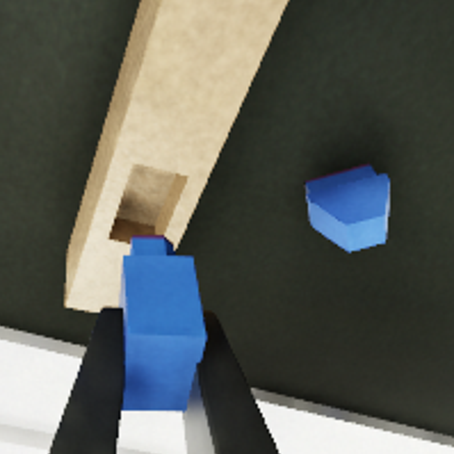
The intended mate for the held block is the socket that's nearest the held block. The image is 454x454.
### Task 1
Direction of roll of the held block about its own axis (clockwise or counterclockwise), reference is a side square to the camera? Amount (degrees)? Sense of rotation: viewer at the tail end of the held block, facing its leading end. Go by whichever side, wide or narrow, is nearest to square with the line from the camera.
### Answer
clockwise, 9.4°

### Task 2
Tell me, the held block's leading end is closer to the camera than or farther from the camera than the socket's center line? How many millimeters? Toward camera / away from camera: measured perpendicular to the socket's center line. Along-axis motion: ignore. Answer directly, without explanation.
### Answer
closer, 7.7 mm

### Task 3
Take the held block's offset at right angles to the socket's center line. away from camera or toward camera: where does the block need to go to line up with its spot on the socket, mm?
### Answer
away from camera, 7.7 mm

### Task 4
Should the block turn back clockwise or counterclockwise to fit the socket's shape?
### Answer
clockwise

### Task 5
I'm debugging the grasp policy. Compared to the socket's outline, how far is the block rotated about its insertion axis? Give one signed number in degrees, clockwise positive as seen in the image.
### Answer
-13.2°

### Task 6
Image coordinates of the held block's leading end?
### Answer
(148, 267)

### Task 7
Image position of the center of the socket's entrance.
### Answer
(146, 209)

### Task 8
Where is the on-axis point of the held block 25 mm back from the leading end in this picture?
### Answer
(158, 368)

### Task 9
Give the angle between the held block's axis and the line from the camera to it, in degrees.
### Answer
43.0°

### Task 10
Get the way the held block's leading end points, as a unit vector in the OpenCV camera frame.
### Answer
[-0.04, -0.73, 0.68]

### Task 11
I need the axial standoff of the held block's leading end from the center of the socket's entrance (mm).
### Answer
31.8 mm

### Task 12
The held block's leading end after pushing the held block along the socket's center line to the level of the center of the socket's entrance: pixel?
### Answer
(139, 182)

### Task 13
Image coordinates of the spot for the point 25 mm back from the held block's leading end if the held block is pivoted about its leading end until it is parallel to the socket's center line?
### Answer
(158, 362)
